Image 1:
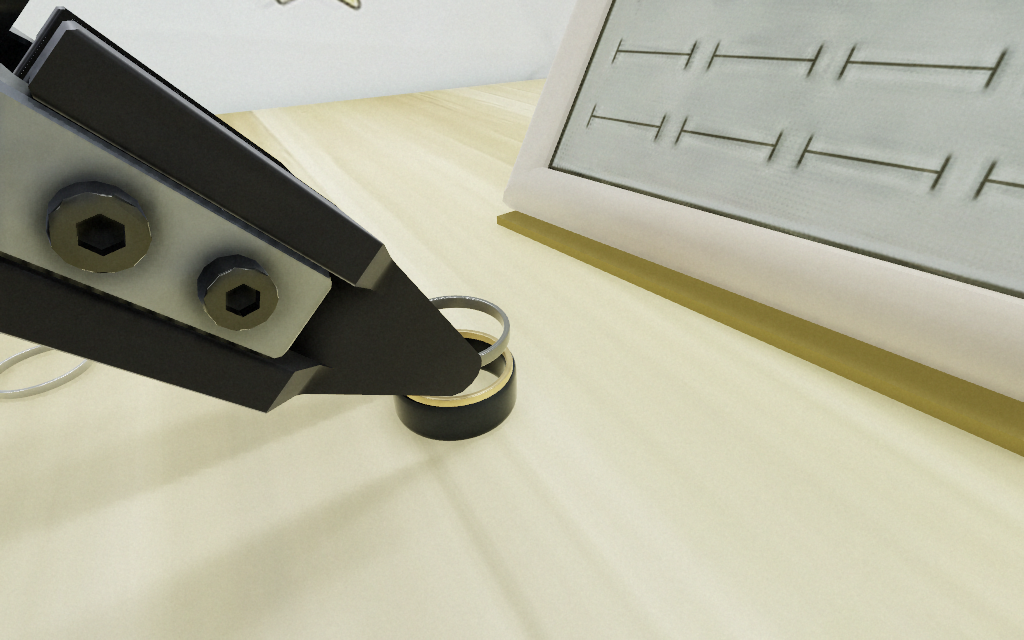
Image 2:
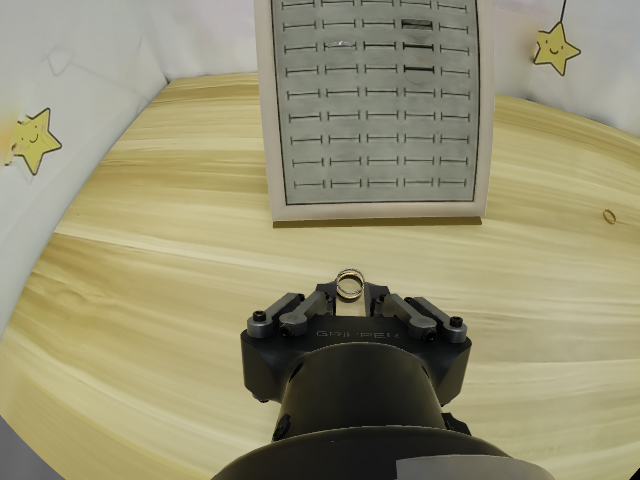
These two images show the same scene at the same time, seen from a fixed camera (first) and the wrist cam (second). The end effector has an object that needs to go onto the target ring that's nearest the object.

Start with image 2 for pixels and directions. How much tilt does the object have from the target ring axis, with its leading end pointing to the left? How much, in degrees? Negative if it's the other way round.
1
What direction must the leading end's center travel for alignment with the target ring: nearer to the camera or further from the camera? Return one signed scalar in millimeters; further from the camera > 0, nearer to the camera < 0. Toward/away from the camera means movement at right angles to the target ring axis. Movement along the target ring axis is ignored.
0
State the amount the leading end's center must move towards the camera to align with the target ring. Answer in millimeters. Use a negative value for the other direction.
0
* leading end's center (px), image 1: (450, 337)
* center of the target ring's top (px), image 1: (453, 360)
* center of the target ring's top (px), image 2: (350, 284)
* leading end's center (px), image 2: (350, 281)
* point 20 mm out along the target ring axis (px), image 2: (350, 272)
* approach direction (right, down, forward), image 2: [0.06, 0.57, 0.82]
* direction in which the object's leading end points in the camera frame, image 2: [0.03, 0.56, 0.83]
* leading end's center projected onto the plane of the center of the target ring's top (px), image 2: (350, 284)
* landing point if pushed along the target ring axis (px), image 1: (452, 360)
